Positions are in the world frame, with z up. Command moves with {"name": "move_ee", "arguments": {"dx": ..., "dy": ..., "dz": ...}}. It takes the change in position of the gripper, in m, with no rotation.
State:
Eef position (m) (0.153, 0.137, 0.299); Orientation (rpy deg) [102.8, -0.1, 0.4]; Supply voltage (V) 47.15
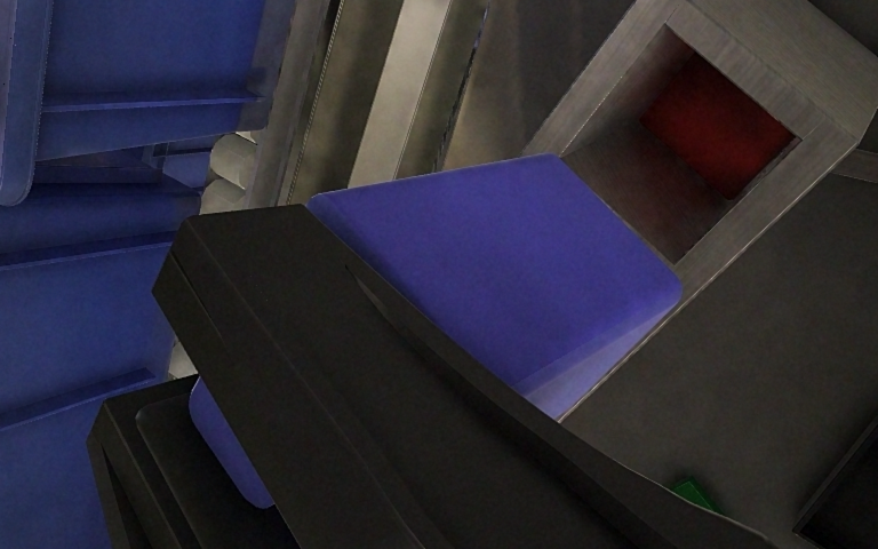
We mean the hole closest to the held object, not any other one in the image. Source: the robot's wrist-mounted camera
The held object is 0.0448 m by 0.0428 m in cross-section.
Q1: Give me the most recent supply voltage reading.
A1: 47.15 V

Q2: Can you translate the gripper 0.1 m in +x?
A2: {"name": "move_ee", "arguments": {"dx": 0.100, "dy": 0.000, "dz": 0.000}}
